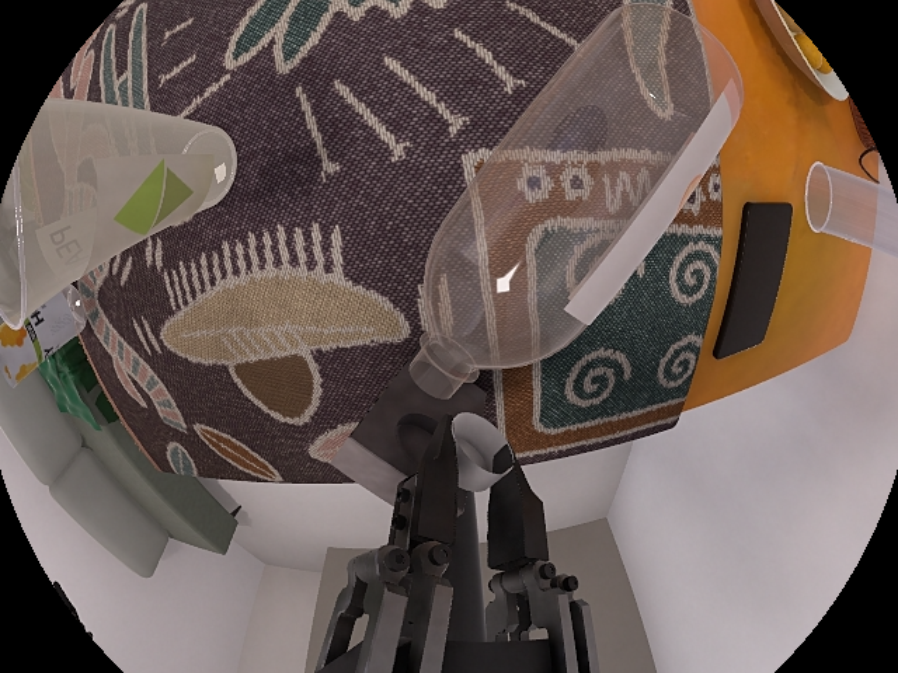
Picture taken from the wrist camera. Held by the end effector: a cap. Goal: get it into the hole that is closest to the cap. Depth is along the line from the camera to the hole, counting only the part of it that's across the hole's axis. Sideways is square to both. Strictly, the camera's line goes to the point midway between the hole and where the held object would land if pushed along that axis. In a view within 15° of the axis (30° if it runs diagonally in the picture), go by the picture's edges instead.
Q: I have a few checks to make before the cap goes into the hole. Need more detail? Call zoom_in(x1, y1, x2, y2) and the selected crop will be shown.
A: zoom_in(350, 350, 580, 580)
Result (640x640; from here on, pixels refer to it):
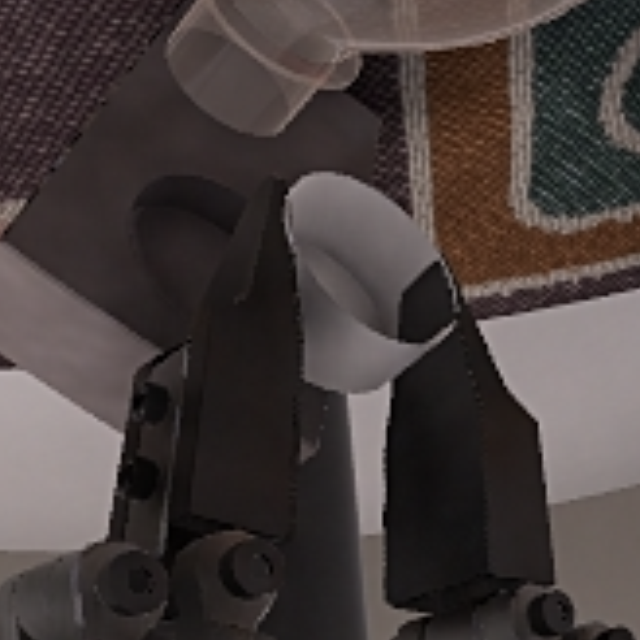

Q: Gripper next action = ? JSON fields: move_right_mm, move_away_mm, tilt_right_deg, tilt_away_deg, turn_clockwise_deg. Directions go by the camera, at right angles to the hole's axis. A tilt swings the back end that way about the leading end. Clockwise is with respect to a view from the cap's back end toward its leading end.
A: {"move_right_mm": -16.6, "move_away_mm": 2.1, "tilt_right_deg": 0, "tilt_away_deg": -1, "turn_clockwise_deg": 0}

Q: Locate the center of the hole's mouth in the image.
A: (224, 257)

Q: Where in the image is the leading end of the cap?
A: (314, 311)

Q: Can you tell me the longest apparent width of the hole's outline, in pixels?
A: 212

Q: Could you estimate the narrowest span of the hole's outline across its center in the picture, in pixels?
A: 132

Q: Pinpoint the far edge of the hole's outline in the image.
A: (270, 218)

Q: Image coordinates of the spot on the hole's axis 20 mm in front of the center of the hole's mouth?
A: (294, 183)

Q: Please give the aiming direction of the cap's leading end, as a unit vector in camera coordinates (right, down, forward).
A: [-0.57, 0.73, 0.36]

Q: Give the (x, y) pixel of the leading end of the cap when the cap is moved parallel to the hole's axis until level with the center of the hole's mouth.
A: (289, 333)
